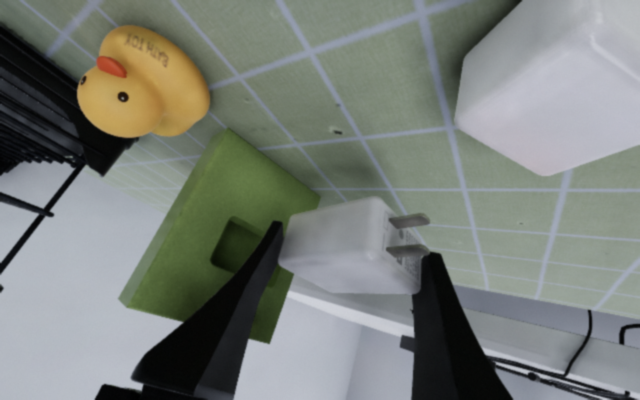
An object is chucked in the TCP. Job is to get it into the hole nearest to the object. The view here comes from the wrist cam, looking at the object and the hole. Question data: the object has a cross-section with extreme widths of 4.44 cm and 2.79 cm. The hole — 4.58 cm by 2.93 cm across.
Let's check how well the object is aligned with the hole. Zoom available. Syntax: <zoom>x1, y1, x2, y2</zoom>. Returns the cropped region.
<zoom>190, 20, 540, 370</zoom>
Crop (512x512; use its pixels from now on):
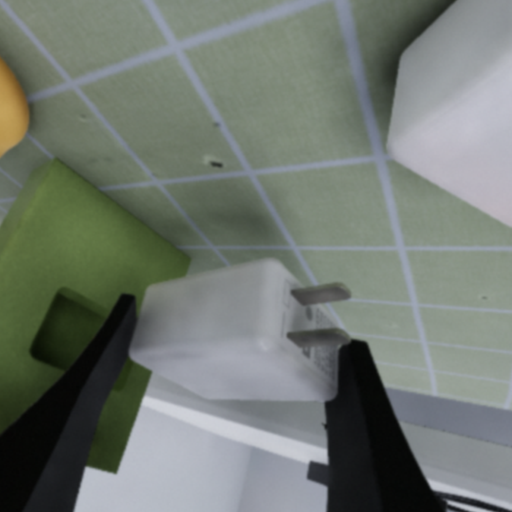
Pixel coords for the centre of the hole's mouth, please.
(92, 341)
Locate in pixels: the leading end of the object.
(175, 344)
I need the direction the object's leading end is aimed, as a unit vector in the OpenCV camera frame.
[-0.75, 0.19, 0.63]
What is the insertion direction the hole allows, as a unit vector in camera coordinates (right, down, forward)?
[-0.69, 0.08, 0.72]
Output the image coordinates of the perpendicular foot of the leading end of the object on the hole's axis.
(146, 346)
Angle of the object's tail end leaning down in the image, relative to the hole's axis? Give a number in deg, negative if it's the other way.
-8
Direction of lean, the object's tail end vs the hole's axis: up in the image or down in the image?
up
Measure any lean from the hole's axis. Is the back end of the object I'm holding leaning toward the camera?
No.
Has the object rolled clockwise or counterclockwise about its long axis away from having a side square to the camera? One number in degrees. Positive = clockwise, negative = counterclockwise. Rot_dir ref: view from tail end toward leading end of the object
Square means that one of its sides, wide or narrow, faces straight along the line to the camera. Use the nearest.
26
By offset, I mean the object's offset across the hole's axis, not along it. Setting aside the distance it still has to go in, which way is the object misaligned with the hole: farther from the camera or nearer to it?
Farther
